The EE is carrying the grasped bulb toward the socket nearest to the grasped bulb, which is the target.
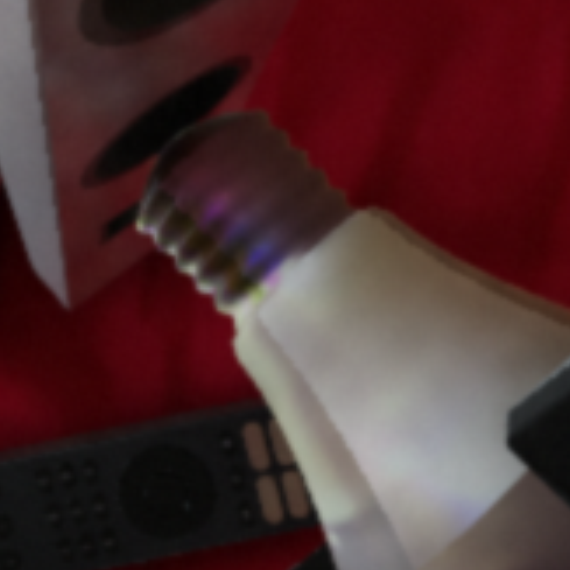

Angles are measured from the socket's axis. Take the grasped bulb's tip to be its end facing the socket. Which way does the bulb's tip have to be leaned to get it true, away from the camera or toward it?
Toward
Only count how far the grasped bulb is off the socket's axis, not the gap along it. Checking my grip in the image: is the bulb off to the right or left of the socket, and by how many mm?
Left, 1 mm
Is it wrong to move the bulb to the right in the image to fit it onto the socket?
No
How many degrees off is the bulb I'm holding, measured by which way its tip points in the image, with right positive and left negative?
-5°
